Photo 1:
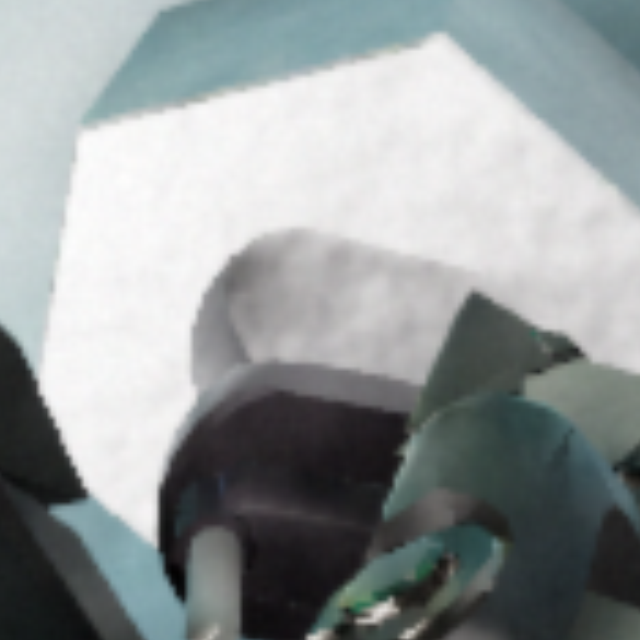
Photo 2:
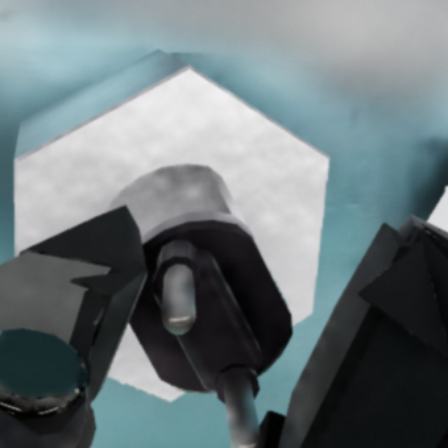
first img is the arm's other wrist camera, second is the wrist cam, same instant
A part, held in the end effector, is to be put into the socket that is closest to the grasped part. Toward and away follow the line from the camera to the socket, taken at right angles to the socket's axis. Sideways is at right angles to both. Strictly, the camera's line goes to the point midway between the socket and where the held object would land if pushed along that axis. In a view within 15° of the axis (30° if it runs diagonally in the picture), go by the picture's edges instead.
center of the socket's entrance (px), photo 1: [360, 373]
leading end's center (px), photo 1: [327, 490]
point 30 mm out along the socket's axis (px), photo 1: [304, 557]
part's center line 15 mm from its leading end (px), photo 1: [333, 577]
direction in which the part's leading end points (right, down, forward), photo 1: [-0.05, -0.27, 0.96]
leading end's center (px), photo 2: [205, 293]
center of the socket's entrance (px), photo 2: [179, 245]
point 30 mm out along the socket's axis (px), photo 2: [221, 325]
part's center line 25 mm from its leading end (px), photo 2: [212, 376]
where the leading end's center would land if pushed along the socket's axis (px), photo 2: [179, 245]
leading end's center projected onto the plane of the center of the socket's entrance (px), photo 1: [362, 373]
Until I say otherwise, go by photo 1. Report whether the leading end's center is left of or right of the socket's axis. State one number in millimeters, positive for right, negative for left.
+0.2
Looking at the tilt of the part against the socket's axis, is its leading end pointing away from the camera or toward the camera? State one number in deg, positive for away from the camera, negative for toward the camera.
+10
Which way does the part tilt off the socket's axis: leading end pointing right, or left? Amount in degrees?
left, 9 degrees
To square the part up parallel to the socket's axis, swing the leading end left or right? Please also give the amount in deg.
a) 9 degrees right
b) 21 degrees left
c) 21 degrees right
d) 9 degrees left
a
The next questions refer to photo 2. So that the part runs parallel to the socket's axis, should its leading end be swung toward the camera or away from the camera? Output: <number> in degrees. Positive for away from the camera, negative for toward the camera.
-10
